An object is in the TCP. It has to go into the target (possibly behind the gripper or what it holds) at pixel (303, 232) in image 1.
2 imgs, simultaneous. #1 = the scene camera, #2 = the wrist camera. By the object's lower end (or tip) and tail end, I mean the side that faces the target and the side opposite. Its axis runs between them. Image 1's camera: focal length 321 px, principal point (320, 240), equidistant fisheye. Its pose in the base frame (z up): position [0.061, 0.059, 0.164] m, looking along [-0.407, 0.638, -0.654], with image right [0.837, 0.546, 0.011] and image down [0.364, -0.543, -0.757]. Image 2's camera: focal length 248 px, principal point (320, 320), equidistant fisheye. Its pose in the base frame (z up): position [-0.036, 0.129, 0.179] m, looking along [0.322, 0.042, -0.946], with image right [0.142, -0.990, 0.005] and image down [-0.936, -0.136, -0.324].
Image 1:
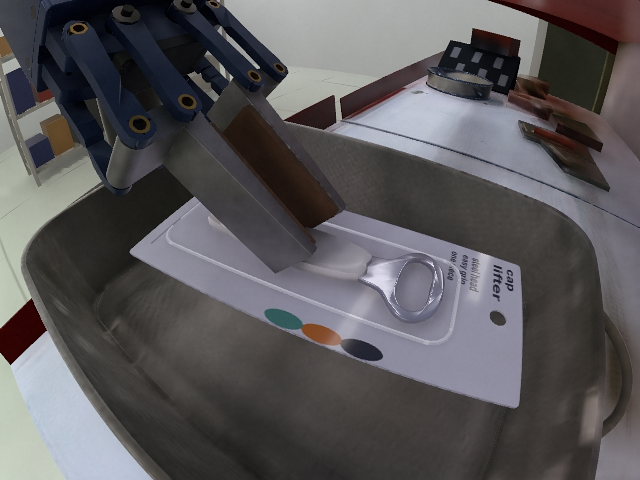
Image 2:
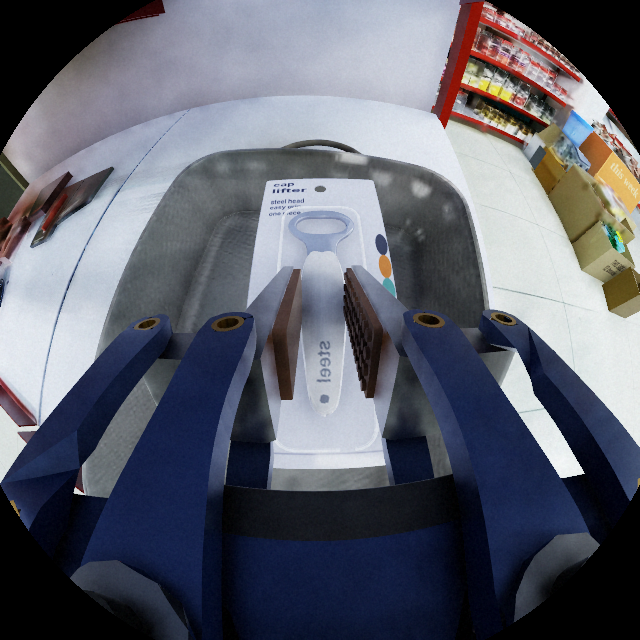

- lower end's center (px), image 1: (328, 263)
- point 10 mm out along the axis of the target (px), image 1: (303, 215)
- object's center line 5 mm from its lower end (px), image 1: (329, 254)
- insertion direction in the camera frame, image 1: [-0.01, 0.76, 0.65]
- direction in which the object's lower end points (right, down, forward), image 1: [-0.04, 0.75, 0.66]
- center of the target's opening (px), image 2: (274, 338)
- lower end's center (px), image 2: (322, 285)
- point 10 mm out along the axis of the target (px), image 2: (270, 332)
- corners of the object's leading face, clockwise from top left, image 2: (266, 181), (373, 181), (408, 461), (240, 464)
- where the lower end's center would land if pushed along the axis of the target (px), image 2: (322, 294)
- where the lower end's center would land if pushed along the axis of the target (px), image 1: (327, 279)
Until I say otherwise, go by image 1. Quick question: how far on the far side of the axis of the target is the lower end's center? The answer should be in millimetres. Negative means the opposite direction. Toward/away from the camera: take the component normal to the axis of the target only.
-30.4
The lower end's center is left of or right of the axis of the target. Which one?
right
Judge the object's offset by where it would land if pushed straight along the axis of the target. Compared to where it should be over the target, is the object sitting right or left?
right
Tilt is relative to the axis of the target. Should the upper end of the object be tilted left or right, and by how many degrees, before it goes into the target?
Left, 1.5 degrees
